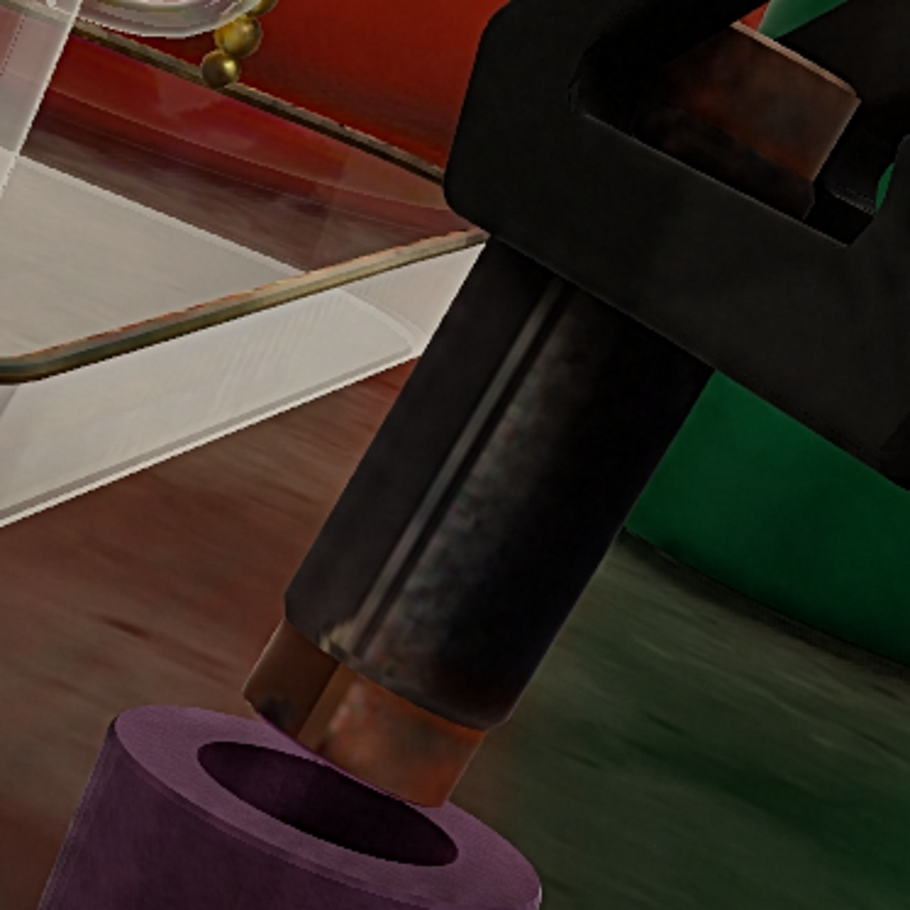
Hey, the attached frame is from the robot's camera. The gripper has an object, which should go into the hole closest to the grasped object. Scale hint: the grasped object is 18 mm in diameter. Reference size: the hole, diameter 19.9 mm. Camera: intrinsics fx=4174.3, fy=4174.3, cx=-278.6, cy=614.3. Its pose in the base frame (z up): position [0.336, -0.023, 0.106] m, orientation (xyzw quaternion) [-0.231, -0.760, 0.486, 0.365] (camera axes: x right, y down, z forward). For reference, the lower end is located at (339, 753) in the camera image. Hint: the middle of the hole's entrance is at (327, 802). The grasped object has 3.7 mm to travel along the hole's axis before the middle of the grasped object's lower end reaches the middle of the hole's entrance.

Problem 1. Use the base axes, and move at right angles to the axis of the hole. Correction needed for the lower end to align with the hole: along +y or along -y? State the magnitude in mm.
0.6 mm +y

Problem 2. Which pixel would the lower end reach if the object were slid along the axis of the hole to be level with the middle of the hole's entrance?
(320, 799)

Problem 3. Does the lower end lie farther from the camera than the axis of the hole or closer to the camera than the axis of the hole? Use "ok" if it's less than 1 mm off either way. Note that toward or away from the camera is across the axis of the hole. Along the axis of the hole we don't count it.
ok

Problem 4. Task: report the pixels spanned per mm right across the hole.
14.1

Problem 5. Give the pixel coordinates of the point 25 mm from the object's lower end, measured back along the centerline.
(516, 448)

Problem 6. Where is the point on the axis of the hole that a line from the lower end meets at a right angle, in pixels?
(346, 756)

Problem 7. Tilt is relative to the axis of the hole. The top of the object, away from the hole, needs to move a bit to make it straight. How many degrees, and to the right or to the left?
8° to the left

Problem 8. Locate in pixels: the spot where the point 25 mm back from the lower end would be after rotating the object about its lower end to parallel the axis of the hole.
(470, 431)

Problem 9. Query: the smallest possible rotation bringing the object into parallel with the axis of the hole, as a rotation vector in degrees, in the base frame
[5, 8, 0]

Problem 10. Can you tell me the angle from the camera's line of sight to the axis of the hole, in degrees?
75

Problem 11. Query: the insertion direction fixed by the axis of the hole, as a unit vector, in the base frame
[0.00, 0.00, -1.00]

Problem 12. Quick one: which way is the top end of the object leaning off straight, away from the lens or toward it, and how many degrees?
Away from the lens, 5°

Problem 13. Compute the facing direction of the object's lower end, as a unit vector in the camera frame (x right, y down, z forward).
[-0.47, 0.86, 0.20]
